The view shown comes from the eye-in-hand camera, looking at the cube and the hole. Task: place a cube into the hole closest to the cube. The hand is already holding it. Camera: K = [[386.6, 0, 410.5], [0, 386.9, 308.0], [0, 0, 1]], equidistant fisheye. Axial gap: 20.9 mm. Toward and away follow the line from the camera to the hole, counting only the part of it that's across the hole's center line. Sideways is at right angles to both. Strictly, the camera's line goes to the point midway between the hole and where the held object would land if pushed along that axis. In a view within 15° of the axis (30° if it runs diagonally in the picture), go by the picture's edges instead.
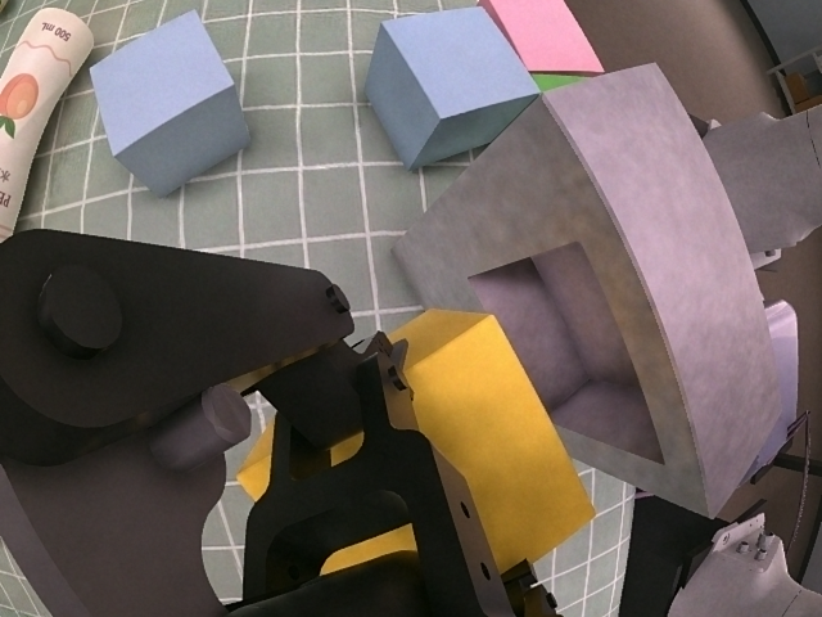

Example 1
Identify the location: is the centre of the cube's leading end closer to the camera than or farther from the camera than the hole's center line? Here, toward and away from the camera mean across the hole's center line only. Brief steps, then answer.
Leading end at x=506, y=399, hole at x=556, y=358
Gap along the axis ≈ 20.9 mm
Pushed straight in, it lands at x=551, y=364
Its miss has a component of 8.4 px farther from the camera
Scale that way ≈ 1.27 px/mm
Offset = 8.4 / 1.27 = 6.6 mm
=> Farther
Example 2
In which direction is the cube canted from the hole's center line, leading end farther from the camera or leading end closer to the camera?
Closer
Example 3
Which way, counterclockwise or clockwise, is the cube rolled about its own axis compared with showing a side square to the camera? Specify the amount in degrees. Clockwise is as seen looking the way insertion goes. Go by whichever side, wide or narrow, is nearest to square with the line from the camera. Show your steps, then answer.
Across its leading end, its midline runs from x=454, y=309 to x=547, y=472
Square to the camera, that would run from x=447, y=316 to x=563, y=482
So it's rolled about 25° clockwise
=> Clockwise, 25°
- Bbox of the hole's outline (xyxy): [466, 240, 668, 466]
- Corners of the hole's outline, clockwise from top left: x=466, y=277, x=578, y=240, x=668, y=466, x=543, y=420
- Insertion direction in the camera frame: [0.83, -0.50, 0.22]
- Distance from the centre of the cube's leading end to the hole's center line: 6.6 mm
